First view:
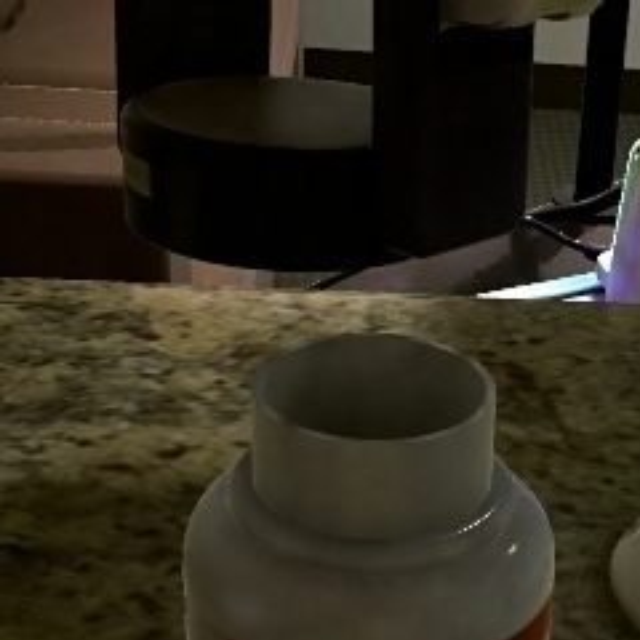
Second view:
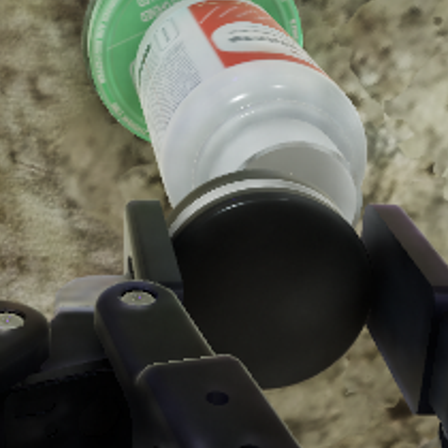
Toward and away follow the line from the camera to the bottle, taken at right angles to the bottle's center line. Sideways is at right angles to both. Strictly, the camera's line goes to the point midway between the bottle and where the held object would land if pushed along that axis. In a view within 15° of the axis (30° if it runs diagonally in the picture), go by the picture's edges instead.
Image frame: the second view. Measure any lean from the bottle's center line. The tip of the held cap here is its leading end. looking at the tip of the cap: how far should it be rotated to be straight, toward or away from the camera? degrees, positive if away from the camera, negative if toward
-5°
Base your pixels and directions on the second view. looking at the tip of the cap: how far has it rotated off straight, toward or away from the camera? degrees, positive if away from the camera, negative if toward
+5°
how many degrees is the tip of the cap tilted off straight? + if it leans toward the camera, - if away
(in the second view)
-5°
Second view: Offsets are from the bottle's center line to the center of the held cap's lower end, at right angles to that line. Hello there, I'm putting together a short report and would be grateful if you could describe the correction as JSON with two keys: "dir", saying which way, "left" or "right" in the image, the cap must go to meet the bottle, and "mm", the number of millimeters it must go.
{"dir": "right", "mm": 12}
